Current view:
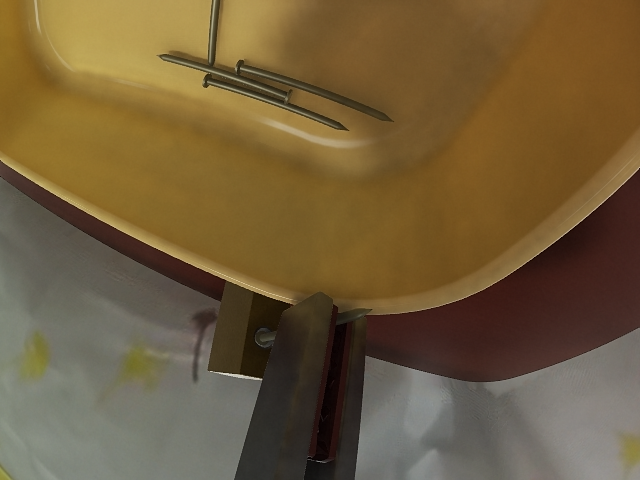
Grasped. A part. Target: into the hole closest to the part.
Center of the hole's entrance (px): [264, 337]
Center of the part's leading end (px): [261, 338]
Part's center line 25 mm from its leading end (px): [294, 330]
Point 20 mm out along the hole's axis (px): [286, 333]
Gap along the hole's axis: 16 mm
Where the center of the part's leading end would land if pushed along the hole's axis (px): [245, 341]
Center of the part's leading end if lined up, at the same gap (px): [281, 334]
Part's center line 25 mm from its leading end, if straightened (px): [294, 331]

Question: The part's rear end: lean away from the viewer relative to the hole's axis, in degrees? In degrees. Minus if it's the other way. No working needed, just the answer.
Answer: 0

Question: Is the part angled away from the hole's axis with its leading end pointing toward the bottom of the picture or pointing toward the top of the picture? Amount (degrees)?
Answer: 1 degree down

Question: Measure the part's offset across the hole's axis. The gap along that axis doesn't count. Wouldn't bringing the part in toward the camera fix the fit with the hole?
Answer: No

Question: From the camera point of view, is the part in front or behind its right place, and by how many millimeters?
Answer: In front, 10 mm
